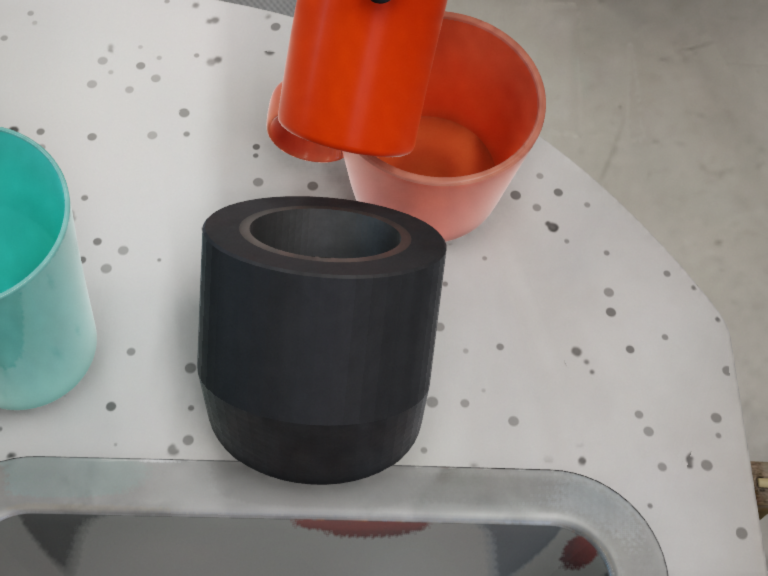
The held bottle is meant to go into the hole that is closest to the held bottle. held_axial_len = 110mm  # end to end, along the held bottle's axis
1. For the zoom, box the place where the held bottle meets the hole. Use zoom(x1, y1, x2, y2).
zoom(170, 0, 580, 410)
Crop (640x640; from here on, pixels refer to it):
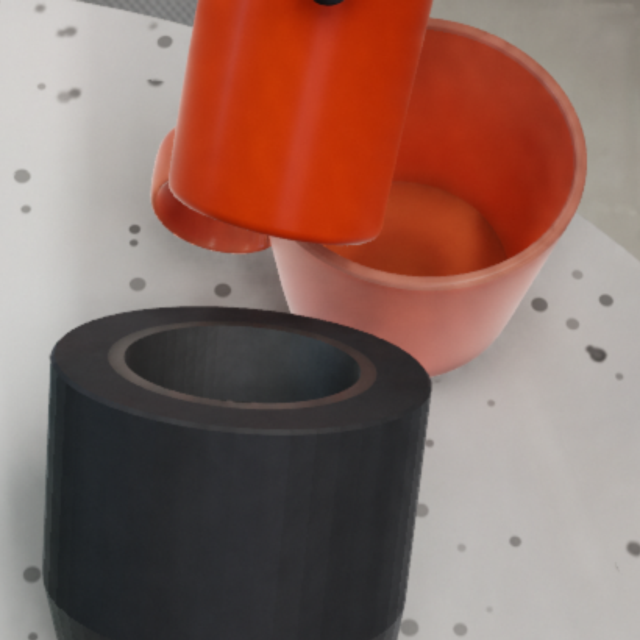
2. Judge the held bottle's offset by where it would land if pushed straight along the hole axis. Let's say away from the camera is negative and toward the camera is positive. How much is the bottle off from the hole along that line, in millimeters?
-17 mm
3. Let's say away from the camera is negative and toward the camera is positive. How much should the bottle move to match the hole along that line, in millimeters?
+17 mm
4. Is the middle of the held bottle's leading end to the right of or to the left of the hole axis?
right
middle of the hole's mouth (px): (243,361)
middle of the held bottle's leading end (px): (273,213)
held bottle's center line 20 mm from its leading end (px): (301,87)
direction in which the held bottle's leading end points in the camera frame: [-0.23, 0.91, 0.33]
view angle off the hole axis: 71°
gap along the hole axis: 19 mm
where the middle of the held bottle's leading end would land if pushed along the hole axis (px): (263,330)
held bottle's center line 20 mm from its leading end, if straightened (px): (284,85)
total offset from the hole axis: 17 mm
